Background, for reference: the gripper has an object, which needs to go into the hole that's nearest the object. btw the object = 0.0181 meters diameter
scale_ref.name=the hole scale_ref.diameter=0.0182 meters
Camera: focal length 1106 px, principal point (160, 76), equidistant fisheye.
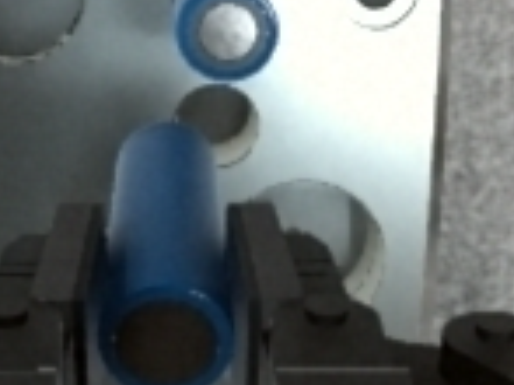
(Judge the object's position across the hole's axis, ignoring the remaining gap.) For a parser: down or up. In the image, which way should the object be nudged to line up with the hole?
down
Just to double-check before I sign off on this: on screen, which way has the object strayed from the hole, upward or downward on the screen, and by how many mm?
Upward, 3 mm
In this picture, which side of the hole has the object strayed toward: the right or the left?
It has strayed toward the left.
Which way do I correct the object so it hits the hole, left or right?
right
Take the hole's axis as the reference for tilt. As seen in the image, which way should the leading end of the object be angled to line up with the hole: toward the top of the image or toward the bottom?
bottom
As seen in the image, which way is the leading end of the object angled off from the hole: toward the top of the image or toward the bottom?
top
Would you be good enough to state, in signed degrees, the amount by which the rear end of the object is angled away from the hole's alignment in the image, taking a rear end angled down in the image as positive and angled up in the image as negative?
+4°
